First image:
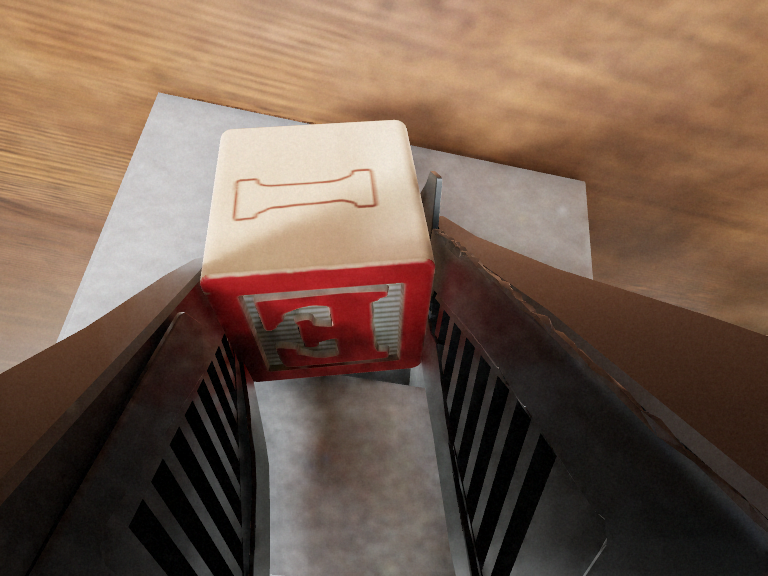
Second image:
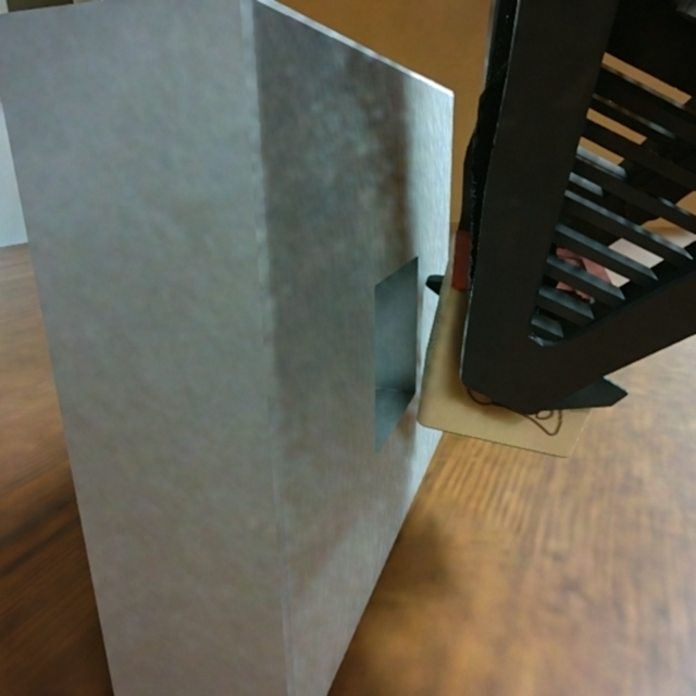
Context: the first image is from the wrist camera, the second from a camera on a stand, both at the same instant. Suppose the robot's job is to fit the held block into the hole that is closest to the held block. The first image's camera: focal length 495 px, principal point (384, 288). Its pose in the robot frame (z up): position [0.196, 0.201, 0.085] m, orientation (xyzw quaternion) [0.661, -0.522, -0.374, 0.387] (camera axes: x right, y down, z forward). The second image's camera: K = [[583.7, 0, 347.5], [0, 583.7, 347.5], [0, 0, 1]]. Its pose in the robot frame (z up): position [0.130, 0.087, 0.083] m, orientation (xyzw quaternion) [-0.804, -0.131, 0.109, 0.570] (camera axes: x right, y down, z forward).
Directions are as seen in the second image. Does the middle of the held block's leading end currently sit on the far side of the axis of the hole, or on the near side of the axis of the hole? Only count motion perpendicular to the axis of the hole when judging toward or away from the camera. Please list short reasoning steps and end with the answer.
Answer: The second image: leading end at (435, 322), hole at (398, 348)
The first image: leading end at (332, 304), hole at (356, 300)
Let g be the gap along the axis, d the offset away from the second image's camera, and s the offset downward in the second image
s ≈ -5.7 mm
In the second image it looks 6.9 mm out along the axis: 0.97 g + 0.24 d + 0.01 s = 6.9
In the first image it looks -4.2 mm across the axis (right is positive): -0.99 d + 0.14 s = -4.2
Solving: g = 6.3 mm, d = 3.4 mm
=> far side
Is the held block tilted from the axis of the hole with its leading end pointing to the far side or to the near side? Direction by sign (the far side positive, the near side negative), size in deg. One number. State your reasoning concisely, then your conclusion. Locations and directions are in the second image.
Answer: Leading end at (435, 322)
10 mm back along its center line: (485, 333)
If it were straight, that would be at (486, 326)
The difference has a component of 1.2 px to the far side
At about 0.53 px/mm, that's 1.2 / 0.53 = 2.3 mm
Its back end leans asin(2.3 / 10) = 13° that way, so its leading end points to the near side
=> -13
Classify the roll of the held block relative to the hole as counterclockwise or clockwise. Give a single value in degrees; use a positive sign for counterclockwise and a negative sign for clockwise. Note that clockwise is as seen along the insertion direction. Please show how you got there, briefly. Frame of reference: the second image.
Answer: Across its leading end, its midline runs from (421, 383) to (453, 253)
Matched to the hole, that would run from (420, 389) to (453, 249)
So it's rolled about 11° counterclockwise
=> 11
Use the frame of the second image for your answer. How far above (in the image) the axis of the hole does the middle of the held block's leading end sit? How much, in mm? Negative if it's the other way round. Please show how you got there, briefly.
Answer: Leading end at (435, 322), hole at (398, 348)
Gap along the axis ≈ 6.3 mm
Pushed straight in, it lands at (405, 320)
Its miss has a component of 28.5 px toward the top of the picture
Scale that way ≈ 4.98 px/mm
Offset = 28.5 / 4.98 = 5.7 mm
=> 5.7
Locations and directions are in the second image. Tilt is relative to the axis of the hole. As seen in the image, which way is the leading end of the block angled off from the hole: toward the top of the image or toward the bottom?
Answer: top
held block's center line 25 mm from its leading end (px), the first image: (319, 211)
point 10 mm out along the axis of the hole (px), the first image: (363, 280)
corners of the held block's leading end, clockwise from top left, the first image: (256, 251), (400, 240), (420, 368), (248, 384)
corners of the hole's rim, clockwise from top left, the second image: (374, 285), (418, 255), (416, 393), (375, 458)
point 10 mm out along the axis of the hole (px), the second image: (449, 353)
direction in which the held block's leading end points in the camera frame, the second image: [-0.97, -0.21, 0.09]
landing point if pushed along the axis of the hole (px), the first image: (329, 316)
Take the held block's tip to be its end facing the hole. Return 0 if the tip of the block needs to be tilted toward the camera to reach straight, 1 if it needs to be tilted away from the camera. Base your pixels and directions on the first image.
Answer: 1
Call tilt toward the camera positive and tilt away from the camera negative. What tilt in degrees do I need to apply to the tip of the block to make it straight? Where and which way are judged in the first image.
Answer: -10°
